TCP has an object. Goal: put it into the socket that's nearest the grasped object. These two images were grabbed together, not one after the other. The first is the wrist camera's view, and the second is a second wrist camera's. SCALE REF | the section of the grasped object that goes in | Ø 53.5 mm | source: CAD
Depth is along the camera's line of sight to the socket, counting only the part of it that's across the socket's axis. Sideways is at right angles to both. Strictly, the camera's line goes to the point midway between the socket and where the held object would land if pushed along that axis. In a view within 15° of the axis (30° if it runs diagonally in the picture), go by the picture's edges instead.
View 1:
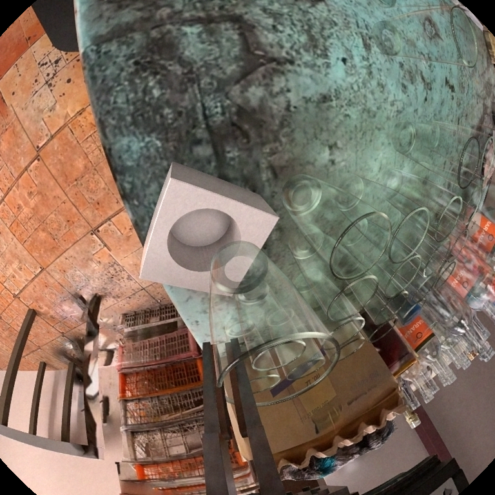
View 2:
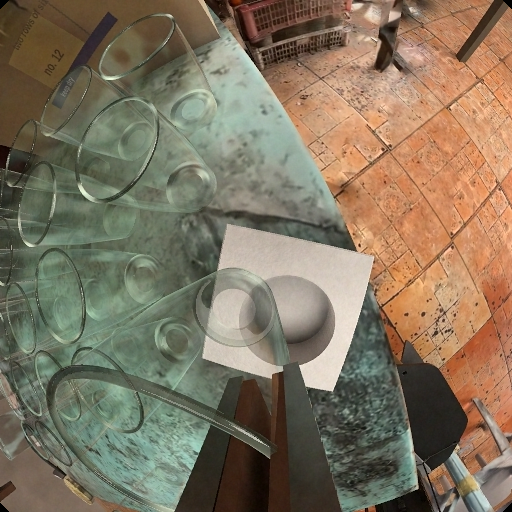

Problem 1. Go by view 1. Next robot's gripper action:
Tilt the object's tail end 9° further from the camera, pivoting on its leading end. Shift the object 20.1 mm to the left and 24.1 mm nearer to the camera. Then slide it straight in.
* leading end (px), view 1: x=238, y=265
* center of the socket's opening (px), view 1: x=204, y=242
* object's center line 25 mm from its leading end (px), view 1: x=244, y=282
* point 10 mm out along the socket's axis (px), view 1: x=206, y=250
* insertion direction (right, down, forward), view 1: [-0.28, -0.56, 0.78]
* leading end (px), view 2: x=235, y=305
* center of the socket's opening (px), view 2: x=286, y=323
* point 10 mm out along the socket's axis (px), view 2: x=285, y=328
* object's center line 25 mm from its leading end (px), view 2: x=226, y=324
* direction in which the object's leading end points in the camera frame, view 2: [0.10, -0.18, 0.98]
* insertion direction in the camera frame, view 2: [0.18, -0.03, 0.98]
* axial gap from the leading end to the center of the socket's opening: 10.7 mm
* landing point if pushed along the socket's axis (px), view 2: x=240, y=301
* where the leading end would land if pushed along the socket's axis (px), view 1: x=235, y=257
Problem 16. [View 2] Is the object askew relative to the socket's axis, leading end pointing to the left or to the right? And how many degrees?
8° left
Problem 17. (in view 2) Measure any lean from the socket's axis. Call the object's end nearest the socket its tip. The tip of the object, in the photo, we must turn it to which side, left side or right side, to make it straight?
right
